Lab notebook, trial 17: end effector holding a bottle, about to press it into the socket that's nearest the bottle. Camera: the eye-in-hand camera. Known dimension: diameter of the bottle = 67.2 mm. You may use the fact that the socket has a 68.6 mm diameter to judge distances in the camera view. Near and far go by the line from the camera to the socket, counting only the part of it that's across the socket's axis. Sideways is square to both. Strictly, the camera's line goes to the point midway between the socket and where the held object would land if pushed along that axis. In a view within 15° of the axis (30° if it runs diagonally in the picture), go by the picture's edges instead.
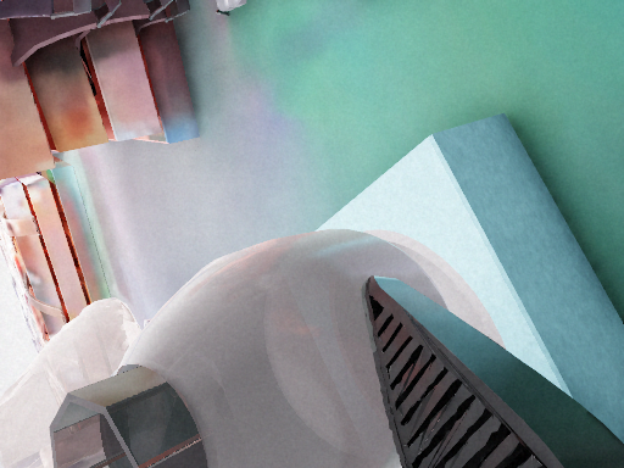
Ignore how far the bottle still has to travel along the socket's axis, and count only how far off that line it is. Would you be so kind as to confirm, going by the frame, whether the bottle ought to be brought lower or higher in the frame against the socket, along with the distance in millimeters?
Lower, 8.8 mm
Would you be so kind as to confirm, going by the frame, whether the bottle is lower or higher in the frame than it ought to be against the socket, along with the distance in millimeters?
Higher, 8.8 mm
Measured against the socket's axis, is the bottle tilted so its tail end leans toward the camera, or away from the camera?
Toward
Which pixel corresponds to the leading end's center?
[352, 344]
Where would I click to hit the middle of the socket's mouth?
[406, 350]
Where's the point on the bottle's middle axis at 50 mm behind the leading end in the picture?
[223, 412]
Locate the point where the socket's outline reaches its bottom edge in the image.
[469, 460]
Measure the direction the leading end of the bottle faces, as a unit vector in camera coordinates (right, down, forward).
[0.60, -0.12, 0.79]
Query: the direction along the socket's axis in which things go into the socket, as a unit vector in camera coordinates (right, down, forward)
[0.80, -0.30, 0.51]
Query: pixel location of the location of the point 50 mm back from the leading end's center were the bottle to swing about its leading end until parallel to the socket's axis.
[189, 431]
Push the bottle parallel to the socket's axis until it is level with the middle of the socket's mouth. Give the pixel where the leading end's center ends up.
[393, 322]
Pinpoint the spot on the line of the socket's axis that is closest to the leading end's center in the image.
[365, 374]
